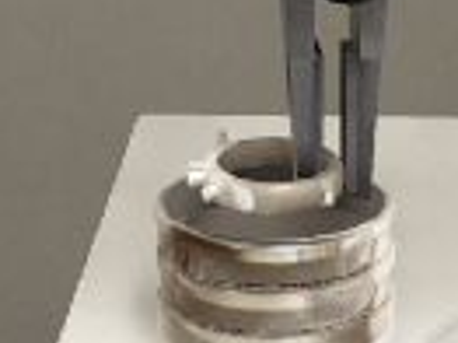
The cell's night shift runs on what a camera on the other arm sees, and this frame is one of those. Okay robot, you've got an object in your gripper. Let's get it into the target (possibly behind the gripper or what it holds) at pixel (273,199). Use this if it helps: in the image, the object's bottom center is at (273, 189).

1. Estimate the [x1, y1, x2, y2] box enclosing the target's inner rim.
[161, 163, 385, 240]

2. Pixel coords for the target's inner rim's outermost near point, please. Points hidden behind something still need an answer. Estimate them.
(273, 240)

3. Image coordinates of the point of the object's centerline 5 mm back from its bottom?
(273, 173)

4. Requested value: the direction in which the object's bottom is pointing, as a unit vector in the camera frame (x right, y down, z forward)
[0.00, 0.94, 0.34]

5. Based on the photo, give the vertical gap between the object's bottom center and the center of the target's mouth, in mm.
2.9

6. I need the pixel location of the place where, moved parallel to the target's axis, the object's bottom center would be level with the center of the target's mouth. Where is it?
(273, 199)

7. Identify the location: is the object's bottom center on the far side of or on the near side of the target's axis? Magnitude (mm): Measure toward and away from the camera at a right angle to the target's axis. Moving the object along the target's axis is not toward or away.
Unclear from this view: somewhere between 1.0 mm to the near side and 12.0 mm to the far side. A closer look or another angle would help.

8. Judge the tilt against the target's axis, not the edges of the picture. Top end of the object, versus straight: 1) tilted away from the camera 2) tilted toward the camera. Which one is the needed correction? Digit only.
1
